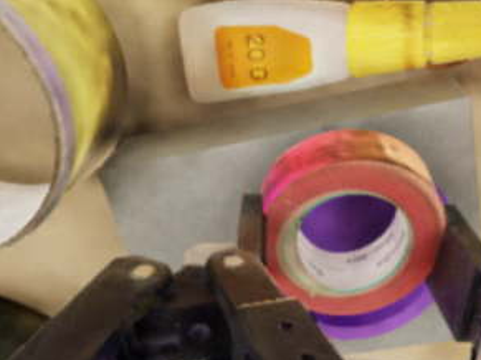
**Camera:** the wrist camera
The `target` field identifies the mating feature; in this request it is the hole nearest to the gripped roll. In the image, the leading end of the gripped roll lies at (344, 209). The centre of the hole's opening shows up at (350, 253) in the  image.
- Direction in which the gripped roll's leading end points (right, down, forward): [0.00, -0.58, 0.81]
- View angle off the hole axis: 30°
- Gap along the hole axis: 5.3 mm
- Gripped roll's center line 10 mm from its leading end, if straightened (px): (346, 224)
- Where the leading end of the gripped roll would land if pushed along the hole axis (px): (343, 201)
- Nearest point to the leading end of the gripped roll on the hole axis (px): (351, 262)
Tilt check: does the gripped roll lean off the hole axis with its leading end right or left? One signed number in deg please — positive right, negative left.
-2
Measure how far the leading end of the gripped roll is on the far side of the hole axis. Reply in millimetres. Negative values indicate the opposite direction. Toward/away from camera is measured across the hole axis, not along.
-18.0
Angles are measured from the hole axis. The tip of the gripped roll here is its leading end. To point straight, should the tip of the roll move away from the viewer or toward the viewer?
away
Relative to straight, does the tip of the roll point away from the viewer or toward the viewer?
toward
